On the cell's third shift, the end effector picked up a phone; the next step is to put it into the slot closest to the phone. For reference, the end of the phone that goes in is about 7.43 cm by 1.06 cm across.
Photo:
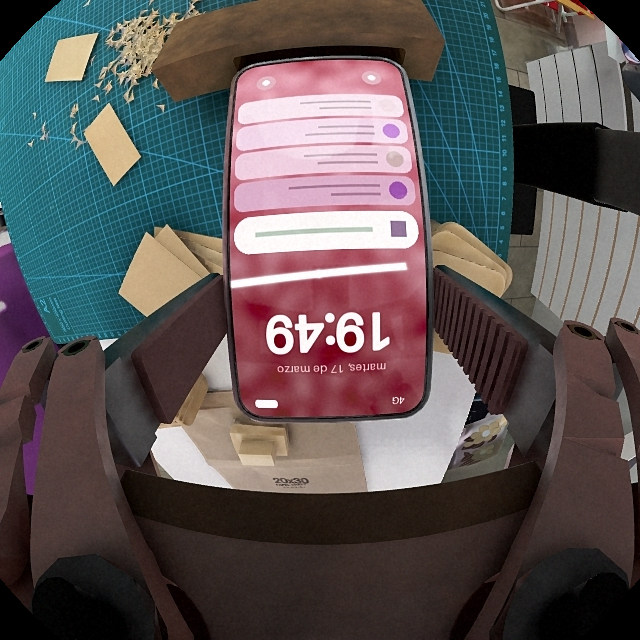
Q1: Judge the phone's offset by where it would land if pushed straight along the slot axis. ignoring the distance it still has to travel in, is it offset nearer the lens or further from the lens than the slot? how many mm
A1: further from the lens, 2 mm
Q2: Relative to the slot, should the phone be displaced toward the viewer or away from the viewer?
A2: Toward the viewer
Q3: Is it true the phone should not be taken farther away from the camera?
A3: Yes
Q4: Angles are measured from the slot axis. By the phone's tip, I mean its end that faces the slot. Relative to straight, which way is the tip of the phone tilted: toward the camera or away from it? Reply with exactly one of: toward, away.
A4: toward
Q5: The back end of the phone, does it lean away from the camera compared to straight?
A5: Yes
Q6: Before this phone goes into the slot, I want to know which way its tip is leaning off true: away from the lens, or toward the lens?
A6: Toward the lens
